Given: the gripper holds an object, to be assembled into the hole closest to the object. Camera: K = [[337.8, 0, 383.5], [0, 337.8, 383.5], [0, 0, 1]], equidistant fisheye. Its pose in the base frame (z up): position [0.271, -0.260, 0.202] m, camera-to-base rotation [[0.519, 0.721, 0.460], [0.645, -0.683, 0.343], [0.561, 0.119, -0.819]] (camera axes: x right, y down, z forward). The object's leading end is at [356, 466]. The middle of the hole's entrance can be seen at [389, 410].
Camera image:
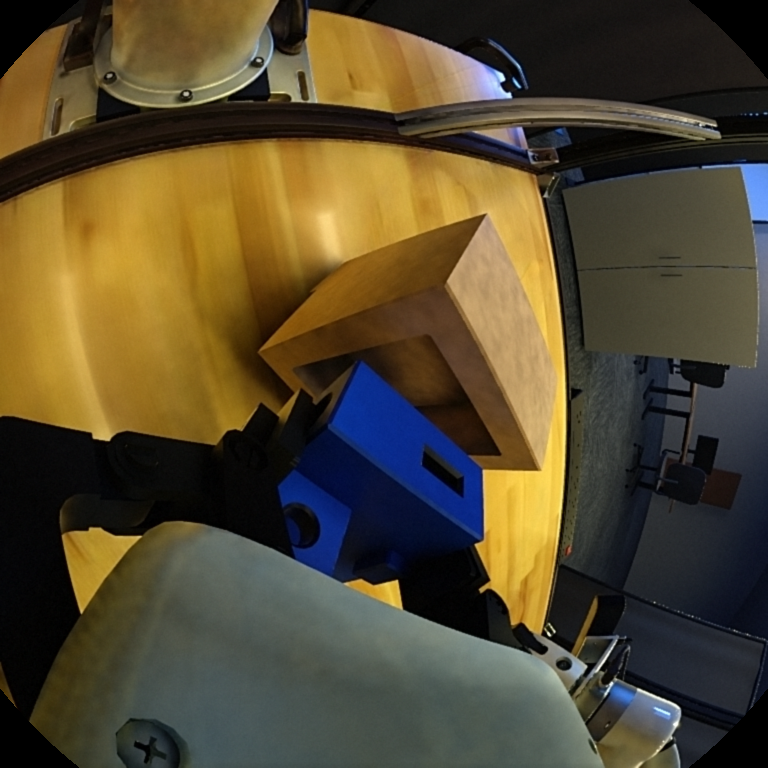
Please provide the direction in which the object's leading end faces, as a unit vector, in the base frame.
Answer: [0.08, 0.77, -0.63]
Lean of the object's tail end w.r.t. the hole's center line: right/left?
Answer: right
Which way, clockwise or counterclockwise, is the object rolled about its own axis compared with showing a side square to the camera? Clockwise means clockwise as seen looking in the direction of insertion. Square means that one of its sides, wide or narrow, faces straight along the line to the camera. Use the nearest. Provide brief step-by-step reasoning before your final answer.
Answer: Across its leading end, its midline runs from [294, 418] to [409, 505]
Square to the camera, that would run from [283, 440] to [429, 489]
So it's rolled about 28° clockwise
=> clockwise
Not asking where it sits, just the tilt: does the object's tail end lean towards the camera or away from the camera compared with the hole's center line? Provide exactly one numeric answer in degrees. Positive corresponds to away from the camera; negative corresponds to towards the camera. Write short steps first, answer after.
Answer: If it were straight, the object would be seen about 71° from end-on
It's seen about 50° from end-on
Its tail end leans 71 - 50 = 21° towards the camera, so its leading end points away from the camera
=> -21
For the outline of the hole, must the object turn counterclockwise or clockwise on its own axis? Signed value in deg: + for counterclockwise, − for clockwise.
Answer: -16
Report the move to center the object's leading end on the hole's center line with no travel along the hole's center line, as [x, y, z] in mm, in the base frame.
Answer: [-0.1, 0.3, 0.9]
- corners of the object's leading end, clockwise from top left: [252, 458], [360, 356], [484, 468], [354, 530]
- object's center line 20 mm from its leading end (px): [342, 505]
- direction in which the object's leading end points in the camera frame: [0.18, -0.54, 0.82]
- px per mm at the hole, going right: 2.3
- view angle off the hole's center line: 60°
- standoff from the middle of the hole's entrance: 29.7 mm
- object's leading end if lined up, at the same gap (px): [357, 466]
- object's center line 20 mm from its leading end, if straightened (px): [331, 508]
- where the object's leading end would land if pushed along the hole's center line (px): [387, 410]
